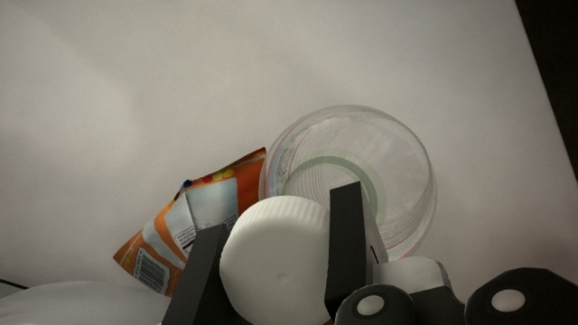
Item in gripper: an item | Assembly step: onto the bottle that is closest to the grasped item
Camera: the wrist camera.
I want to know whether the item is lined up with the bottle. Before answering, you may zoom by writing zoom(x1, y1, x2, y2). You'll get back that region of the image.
zoom(200, 60, 460, 320)
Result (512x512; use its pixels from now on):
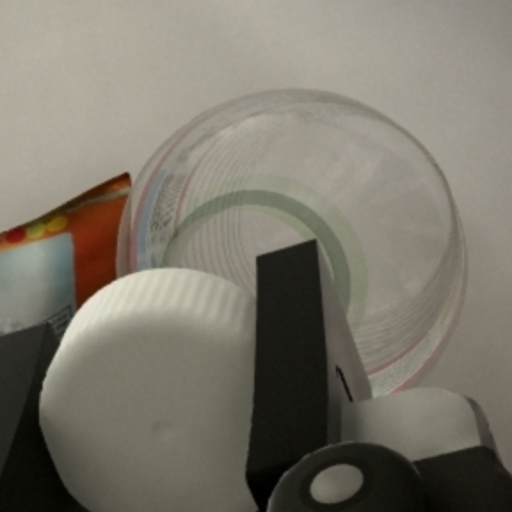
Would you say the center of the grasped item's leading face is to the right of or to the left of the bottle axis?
Left
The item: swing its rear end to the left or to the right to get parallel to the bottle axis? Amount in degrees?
5° left
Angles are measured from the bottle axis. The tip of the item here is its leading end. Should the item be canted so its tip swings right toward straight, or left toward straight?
Right
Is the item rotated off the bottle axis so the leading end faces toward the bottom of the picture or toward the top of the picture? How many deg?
15° up
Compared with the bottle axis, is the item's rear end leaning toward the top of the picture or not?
No
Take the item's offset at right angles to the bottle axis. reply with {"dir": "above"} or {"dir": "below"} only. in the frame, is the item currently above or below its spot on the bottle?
{"dir": "below"}
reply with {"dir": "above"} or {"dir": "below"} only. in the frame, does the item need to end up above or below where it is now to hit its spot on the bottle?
{"dir": "above"}
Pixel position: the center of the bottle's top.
[252, 286]
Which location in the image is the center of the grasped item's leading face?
[176, 382]
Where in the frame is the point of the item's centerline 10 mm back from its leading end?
[164, 425]
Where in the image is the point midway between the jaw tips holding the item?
[186, 363]
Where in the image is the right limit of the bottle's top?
[350, 289]
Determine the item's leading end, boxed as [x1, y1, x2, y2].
[57, 268, 299, 489]
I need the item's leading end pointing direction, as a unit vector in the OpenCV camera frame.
[0.13, -0.29, 0.95]
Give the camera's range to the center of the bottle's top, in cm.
16.0 cm
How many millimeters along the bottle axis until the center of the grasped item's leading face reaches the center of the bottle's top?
Unclear from nearly end-on: about 35 to 52 mm. A side view would help.
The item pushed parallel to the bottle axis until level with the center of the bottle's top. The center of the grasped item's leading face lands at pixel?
[235, 331]
